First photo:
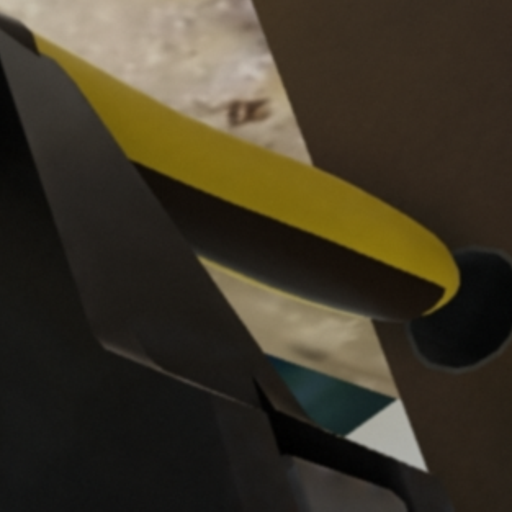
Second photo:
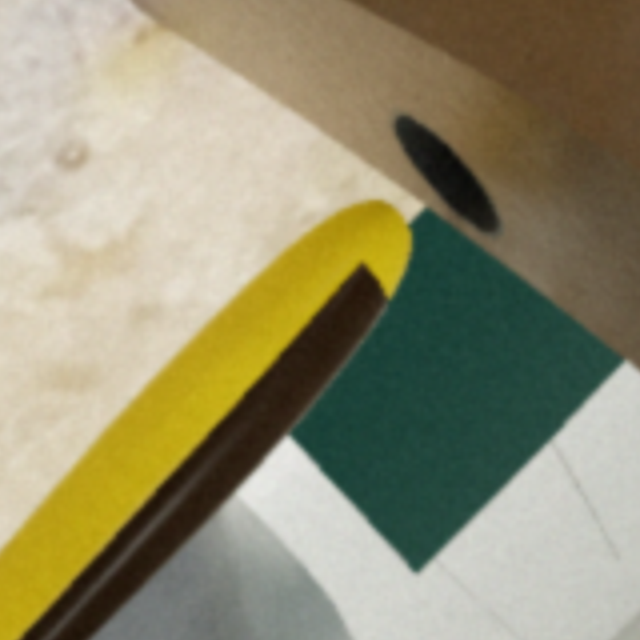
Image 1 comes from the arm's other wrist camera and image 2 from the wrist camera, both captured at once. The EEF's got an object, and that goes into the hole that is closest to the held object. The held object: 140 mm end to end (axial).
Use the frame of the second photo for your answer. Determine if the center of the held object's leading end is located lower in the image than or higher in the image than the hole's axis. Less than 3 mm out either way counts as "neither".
neither

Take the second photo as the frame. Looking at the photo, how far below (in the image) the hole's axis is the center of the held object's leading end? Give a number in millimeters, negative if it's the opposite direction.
-0.3

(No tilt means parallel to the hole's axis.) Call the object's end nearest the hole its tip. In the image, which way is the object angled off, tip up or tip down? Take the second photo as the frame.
Tip up

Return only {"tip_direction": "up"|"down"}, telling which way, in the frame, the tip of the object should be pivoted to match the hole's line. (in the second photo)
{"tip_direction": "down"}

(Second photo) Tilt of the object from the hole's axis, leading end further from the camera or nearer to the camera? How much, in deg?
7° further

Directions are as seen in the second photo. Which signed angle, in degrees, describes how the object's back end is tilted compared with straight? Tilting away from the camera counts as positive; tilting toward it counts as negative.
-7°
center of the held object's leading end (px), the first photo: [436, 290]
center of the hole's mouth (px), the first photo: [464, 308]
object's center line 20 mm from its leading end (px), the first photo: [330, 246]
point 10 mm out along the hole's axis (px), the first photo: [407, 280]
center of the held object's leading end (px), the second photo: [397, 216]
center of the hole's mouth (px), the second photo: [446, 175]
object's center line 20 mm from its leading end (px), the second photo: [225, 401]
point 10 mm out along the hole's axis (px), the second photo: [357, 259]
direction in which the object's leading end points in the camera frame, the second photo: [0.68, -0.73, 0.01]
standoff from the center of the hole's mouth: 5.4 mm
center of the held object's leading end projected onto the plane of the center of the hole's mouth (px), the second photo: [444, 171]
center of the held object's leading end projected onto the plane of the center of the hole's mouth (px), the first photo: [466, 305]
